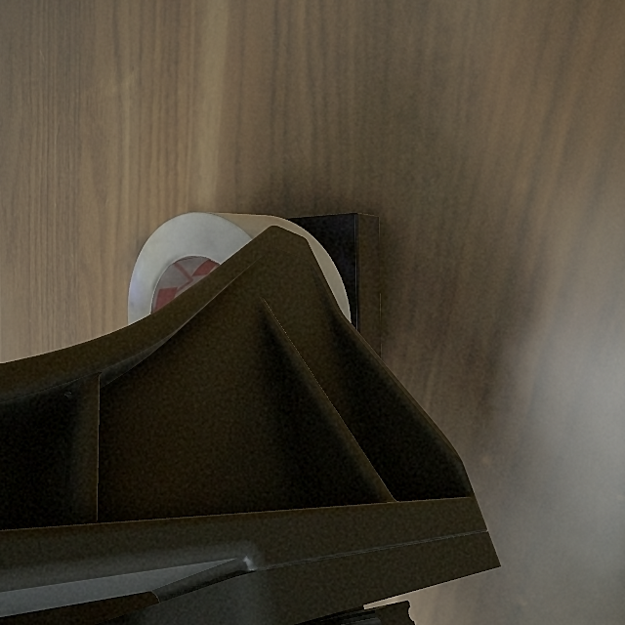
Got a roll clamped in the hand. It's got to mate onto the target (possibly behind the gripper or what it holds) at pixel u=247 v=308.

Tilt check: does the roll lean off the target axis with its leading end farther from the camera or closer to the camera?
closer
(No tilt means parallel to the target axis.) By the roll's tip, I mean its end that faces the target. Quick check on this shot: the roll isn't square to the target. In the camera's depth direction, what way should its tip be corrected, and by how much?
Away from the camera, 5°
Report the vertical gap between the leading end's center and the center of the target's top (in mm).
16
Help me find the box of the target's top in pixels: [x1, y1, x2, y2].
[157, 211, 361, 410]
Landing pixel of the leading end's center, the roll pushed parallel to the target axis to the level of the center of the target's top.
(291, 313)
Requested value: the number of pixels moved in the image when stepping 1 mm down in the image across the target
2.7
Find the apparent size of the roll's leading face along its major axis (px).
205
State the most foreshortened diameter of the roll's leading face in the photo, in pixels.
154
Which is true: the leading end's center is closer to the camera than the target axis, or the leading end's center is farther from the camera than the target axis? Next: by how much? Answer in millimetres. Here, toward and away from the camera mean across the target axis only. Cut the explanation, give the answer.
19 mm closer
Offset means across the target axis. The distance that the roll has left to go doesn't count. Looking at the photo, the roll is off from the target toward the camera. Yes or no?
Yes
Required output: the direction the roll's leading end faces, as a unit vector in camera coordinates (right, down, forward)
[0.57, -0.13, 0.81]
